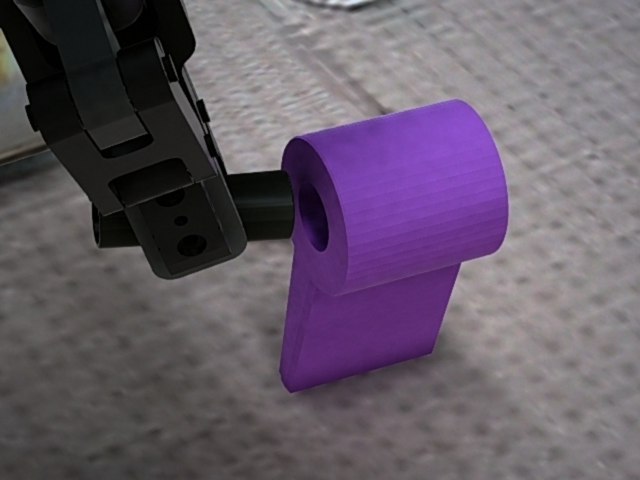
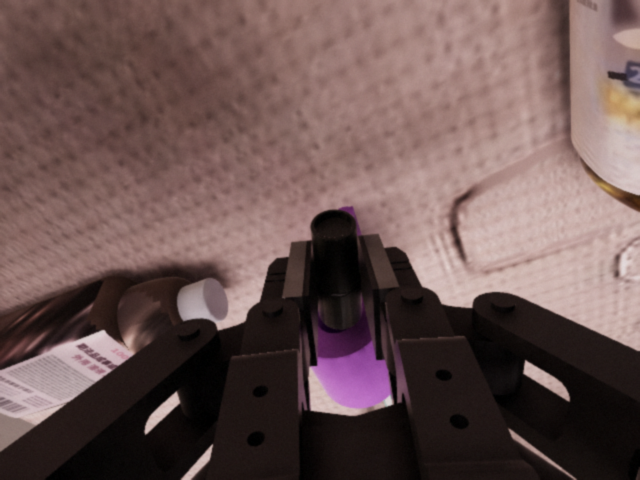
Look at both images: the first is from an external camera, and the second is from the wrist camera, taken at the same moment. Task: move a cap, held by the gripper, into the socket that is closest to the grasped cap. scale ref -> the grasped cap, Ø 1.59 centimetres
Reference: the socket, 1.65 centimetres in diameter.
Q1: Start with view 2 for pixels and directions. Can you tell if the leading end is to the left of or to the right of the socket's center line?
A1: right

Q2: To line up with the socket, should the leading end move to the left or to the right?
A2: left

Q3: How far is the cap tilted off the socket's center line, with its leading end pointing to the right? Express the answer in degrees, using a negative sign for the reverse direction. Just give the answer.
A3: -11

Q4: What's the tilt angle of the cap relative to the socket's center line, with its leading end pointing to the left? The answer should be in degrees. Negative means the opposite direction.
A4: 11

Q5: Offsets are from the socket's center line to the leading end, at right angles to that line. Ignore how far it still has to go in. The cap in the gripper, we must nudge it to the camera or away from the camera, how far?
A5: Away from the camera, 3.8 mm.

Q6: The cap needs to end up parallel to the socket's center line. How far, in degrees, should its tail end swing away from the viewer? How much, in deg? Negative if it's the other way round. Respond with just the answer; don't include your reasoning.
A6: 5
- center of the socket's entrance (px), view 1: (313, 216)
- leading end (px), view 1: (287, 204)
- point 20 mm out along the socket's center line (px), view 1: (232, 237)
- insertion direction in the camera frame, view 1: [0.91, -0.23, 0.35]
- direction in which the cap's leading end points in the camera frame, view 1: [0.97, -0.08, 0.23]
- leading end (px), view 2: (340, 311)
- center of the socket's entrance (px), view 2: (336, 314)
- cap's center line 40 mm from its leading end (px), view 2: (333, 232)
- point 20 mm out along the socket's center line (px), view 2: (322, 281)
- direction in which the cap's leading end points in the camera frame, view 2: [0.08, 0.71, 0.70]
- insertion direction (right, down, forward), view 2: [0.29, 0.70, 0.66]
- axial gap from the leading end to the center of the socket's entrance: 5.6 mm
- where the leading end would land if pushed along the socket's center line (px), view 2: (344, 319)
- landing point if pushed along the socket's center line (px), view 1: (309, 198)
